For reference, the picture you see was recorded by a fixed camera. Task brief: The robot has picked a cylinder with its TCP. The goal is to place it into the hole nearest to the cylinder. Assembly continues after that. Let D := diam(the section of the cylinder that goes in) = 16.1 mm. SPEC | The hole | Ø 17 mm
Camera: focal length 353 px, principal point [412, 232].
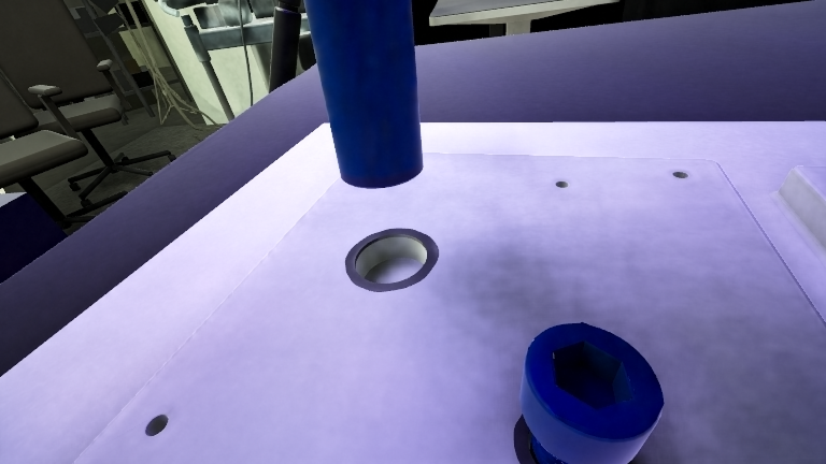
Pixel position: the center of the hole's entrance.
[390, 256]

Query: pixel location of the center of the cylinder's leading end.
[382, 171]

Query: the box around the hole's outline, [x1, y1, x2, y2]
[355, 234, 427, 283]

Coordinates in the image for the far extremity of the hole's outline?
[386, 235]

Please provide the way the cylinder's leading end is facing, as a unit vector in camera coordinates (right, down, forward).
[0.09, 0.84, 0.54]

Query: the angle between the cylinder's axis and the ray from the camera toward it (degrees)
68°

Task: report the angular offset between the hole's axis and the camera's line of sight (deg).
49°

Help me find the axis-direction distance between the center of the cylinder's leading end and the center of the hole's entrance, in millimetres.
22.5 mm

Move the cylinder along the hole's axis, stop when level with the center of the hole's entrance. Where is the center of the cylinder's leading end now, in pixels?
[399, 257]

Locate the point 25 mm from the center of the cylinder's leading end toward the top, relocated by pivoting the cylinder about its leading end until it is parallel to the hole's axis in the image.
[352, 25]

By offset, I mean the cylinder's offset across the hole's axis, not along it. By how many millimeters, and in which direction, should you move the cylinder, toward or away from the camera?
0.8 mm away from the camera

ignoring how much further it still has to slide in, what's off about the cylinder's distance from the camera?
it's too close

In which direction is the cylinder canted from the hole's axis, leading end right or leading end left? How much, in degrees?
left, 3°

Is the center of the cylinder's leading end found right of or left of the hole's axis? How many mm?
right, 2.1 mm

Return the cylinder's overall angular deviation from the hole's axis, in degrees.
6°
